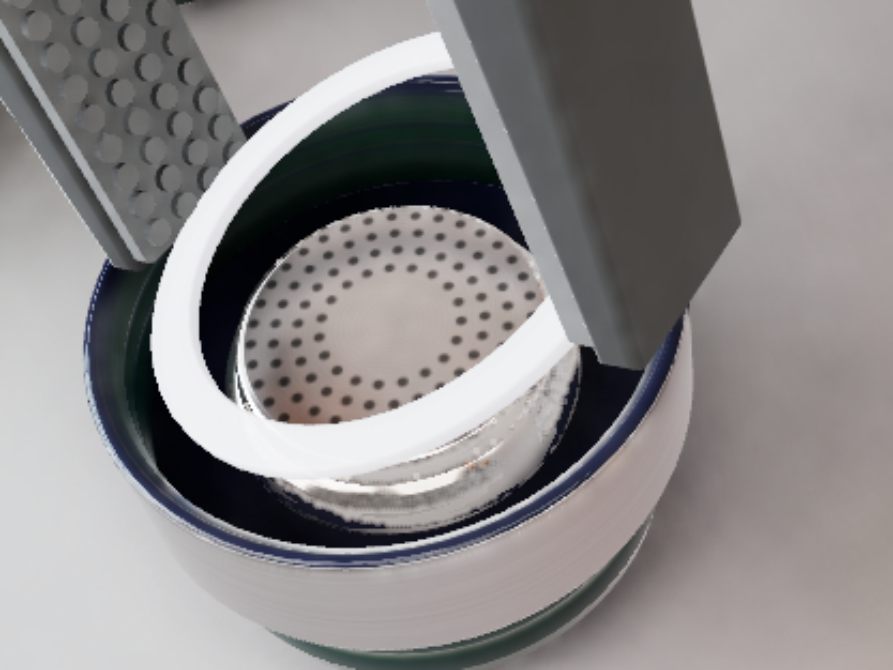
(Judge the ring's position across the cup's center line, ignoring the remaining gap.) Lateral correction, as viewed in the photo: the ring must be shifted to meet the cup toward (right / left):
Left
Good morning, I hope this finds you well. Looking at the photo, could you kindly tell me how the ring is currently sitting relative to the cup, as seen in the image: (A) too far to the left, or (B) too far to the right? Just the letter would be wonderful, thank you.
B
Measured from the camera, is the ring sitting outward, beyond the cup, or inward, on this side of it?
Inward
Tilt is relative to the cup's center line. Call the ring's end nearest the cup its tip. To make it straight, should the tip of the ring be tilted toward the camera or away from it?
The tip should be tilted 7° away from the camera.
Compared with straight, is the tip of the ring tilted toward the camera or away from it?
The tip is tilted 7° toward the camera.
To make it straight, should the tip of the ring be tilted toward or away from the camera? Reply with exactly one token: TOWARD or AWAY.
AWAY
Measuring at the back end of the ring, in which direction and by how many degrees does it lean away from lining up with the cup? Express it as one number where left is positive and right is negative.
+17°
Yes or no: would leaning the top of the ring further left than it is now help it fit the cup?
no
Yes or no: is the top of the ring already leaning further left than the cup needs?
yes
